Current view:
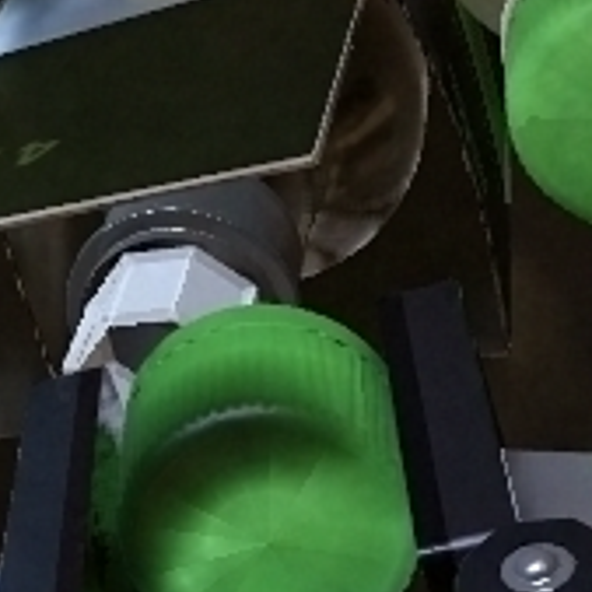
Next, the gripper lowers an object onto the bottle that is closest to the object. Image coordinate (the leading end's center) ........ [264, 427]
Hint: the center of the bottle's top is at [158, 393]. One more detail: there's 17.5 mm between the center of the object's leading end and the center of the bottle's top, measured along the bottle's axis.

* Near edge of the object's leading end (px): [297, 306]
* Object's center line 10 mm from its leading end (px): [267, 492]
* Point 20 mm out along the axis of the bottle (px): [121, 512]
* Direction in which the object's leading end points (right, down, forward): [0.08, -0.29, 0.95]
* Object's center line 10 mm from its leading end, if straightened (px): [250, 493]
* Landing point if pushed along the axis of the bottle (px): [286, 327]
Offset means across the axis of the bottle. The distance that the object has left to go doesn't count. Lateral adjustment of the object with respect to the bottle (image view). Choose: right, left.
Left
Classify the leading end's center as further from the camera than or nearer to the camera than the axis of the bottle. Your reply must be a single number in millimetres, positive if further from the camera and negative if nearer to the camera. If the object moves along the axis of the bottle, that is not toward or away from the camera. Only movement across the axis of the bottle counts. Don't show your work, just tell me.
-11.8
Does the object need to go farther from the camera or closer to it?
Farther from the camera, by 11.8 mm.
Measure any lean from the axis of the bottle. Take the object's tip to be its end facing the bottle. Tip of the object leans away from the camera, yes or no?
Yes
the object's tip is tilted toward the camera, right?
no
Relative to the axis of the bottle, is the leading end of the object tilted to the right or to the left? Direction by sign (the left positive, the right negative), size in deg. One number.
8
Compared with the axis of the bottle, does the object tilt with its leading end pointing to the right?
No
